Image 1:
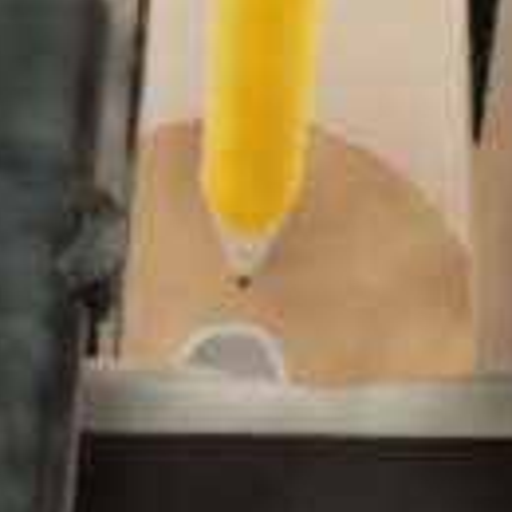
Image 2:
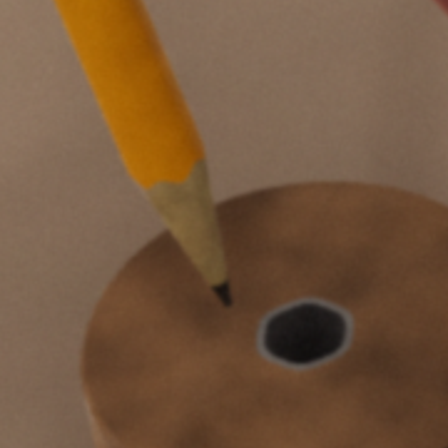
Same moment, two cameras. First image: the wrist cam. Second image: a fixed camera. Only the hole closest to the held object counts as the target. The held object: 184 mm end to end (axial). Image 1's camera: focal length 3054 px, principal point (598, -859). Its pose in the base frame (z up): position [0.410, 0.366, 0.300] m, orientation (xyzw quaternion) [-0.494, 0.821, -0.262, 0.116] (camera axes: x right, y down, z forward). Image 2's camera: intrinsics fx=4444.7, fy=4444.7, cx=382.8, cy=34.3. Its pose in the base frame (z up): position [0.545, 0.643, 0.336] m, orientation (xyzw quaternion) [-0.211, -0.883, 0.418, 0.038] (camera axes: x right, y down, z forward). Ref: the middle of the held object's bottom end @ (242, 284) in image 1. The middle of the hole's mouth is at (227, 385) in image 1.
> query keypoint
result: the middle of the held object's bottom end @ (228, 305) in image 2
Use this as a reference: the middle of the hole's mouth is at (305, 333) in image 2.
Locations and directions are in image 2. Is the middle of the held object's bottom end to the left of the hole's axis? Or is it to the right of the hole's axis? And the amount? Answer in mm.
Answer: 7 mm left
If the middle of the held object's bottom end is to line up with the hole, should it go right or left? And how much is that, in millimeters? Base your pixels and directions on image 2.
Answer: 7 mm right
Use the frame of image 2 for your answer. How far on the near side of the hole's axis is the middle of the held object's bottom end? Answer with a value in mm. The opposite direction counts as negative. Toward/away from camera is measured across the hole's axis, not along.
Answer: -2
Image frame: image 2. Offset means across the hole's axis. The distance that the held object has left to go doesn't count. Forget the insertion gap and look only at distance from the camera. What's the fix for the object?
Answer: Move it toward the camera.
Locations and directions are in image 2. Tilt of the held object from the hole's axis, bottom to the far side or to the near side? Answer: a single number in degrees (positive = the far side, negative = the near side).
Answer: -5
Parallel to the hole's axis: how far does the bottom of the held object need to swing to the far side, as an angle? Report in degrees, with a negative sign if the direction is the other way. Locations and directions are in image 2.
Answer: 5
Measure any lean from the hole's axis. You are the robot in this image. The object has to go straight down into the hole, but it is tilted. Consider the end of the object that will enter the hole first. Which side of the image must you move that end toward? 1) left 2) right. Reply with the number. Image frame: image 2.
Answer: 1
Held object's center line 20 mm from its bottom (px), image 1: (252, 170)
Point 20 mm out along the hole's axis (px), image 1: (218, 329)
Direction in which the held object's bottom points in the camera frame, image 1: [-0.12, 0.69, 0.71]
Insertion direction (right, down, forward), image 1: [-0.07, 0.54, 0.84]
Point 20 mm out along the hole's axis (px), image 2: (278, 178)
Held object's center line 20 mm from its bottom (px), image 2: (161, 146)
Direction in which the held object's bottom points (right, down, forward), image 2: [0.29, 0.77, 0.57]
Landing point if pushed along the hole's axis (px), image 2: (233, 328)
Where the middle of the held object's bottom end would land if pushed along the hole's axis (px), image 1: (244, 293)
